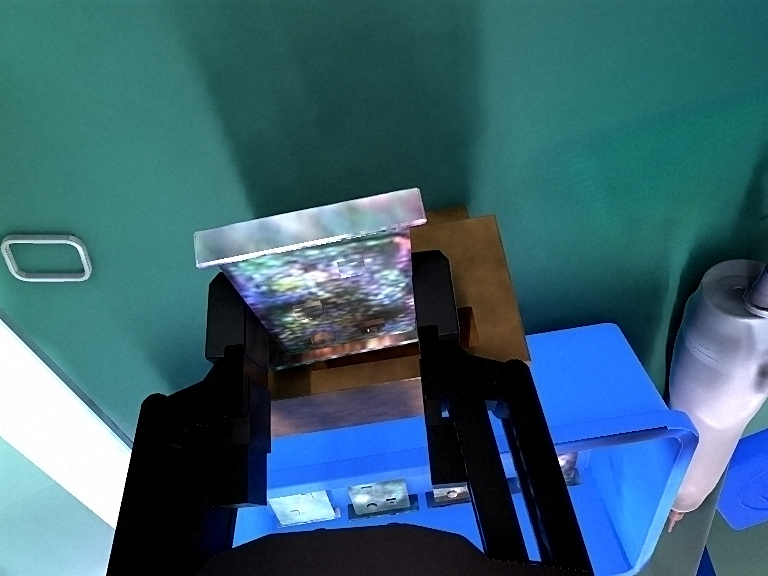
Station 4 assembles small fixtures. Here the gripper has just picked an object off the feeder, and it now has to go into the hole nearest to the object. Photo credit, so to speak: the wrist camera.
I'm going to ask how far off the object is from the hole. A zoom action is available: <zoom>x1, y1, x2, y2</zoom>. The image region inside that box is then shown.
<zoom>190, 150, 570, 530</zoom>
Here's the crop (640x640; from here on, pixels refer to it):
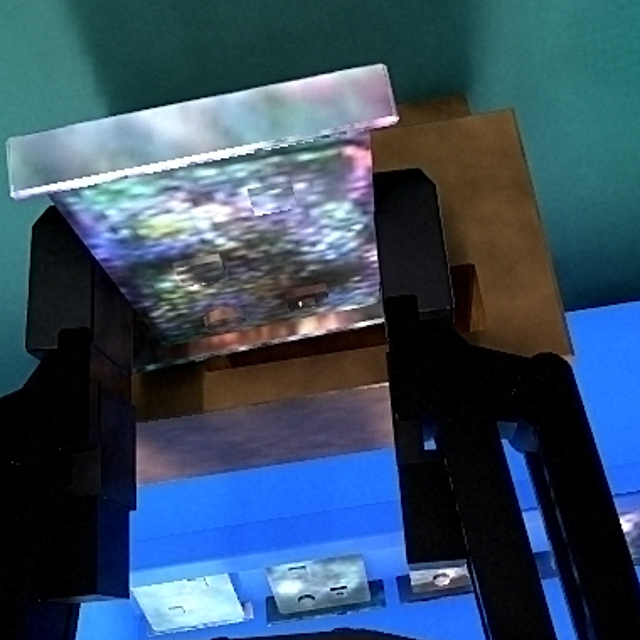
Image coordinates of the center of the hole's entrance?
(341, 317)
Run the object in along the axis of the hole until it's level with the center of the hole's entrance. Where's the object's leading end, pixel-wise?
(275, 324)
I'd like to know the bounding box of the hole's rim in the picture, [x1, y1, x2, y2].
[199, 262, 488, 372]
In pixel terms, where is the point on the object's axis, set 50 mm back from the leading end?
(220, 181)
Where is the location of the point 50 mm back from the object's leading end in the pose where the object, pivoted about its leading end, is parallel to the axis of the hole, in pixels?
(209, 154)
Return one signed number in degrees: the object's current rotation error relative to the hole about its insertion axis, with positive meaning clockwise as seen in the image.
-3
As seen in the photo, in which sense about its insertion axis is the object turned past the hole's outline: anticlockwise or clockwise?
anticlockwise
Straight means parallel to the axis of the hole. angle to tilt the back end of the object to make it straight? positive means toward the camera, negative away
-4°
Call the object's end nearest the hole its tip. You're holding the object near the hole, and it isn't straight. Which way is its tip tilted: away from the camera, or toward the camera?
away
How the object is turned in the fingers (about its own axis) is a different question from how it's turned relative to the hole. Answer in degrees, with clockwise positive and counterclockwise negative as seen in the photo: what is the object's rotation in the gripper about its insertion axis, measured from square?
-7°
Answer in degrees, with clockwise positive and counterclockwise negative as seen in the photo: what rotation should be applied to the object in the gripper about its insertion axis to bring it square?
+7°
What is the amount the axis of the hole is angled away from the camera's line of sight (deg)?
22°
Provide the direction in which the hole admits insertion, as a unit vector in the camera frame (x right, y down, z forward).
[0.09, 0.43, 0.90]
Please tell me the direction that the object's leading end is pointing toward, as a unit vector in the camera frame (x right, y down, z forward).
[0.07, 0.37, 0.93]
